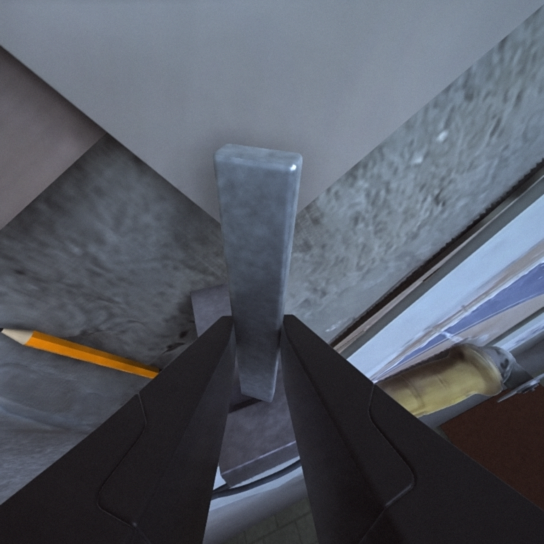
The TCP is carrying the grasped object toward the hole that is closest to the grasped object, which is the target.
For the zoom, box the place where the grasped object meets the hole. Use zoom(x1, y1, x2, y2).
zoom(180, 310, 320, 450)
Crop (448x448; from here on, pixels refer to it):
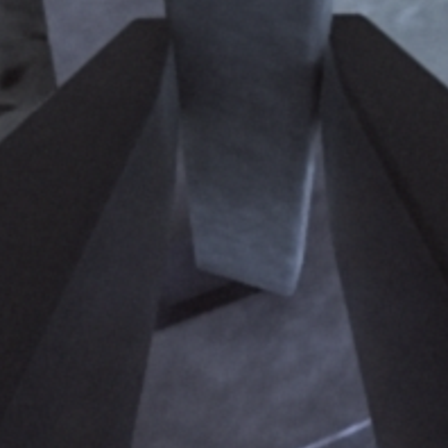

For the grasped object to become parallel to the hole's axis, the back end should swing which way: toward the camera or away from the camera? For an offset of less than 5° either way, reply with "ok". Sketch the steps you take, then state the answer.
If it were straight, the grasped object would be seen about 21° from end-on
It's seen about 20° from end-on
Its back end leans 21 - 20 = 1° toward the camera, so its leading end points away from the camera
=> ok

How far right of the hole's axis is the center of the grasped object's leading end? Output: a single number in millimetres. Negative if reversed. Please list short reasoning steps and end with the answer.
Leading end at (249, 262), hole at (204, 270)
Gap along the axis ≈ 2.2 mm
Pushed straight in, it lands at (250, 268)
Its miss has a component of 45.2 px right
Scale that way ≈ 7.26 px/mm
Offset = 45.2 / 7.26 = 6.2 mm
=> 6.2

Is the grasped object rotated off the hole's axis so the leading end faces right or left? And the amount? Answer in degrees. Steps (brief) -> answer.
Leading end at (249, 262)
50 mm back along its center line: (249, 56)
If it were straight, that would be at (234, 51)
The difference has a component of 13.8 px right
At about 10.66 px/mm, that's 13.8 / 10.66 = 1.3 mm
Its back end leans asin(1.3 / 50) = 1° that way, so its leading end points left
=> 1° left

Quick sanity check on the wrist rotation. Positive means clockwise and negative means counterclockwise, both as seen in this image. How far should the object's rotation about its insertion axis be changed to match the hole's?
-36°

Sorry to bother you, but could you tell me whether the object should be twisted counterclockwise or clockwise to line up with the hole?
Counterclockwise

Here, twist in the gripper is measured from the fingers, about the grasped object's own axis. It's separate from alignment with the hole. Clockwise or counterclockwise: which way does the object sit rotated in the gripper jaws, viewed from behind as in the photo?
Clockwise
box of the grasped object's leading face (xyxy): [194, 226, 304, 300]
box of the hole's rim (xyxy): [131, 212, 280, 335]
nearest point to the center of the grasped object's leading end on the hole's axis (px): (203, 264)
